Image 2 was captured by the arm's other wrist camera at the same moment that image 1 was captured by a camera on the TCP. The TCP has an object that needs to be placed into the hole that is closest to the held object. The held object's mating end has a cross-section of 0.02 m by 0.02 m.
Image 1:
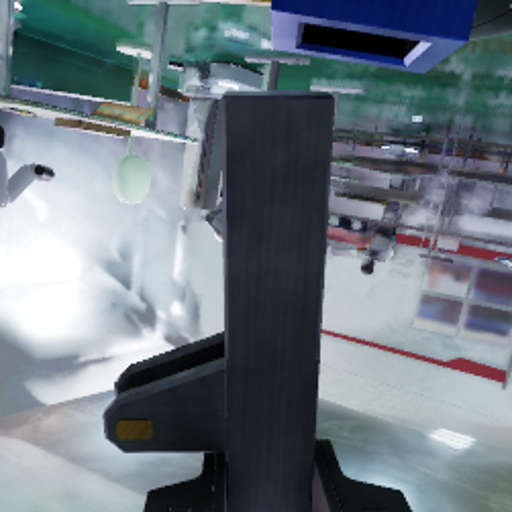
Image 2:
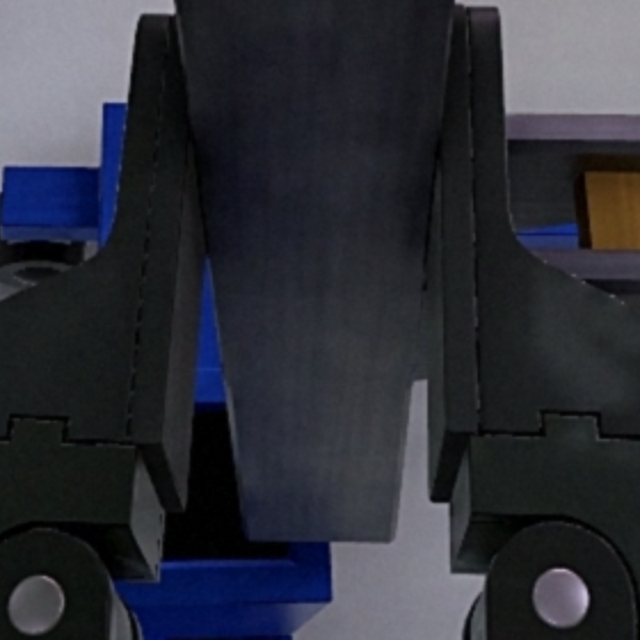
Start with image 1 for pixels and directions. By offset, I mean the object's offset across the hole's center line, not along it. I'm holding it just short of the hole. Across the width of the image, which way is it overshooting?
To the left.
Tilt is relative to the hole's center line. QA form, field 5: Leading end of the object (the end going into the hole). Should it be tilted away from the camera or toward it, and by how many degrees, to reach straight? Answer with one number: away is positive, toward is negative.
10°
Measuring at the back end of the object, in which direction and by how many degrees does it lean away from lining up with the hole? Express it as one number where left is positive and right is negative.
-8°
